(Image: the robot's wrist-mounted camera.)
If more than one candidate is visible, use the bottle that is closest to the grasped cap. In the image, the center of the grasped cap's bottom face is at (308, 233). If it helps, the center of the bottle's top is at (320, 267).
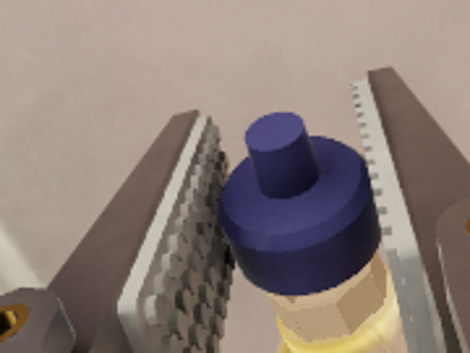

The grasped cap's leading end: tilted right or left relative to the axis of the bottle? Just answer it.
left
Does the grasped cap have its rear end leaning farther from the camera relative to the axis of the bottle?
no
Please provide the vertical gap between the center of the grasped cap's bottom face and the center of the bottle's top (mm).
6.8 mm
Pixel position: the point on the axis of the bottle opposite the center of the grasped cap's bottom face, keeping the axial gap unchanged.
(305, 236)
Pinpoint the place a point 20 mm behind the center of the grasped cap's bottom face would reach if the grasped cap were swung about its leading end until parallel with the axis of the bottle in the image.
(257, 132)
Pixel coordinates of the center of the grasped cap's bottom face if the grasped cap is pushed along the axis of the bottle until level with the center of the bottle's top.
(323, 265)
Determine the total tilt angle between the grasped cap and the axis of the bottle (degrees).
15°
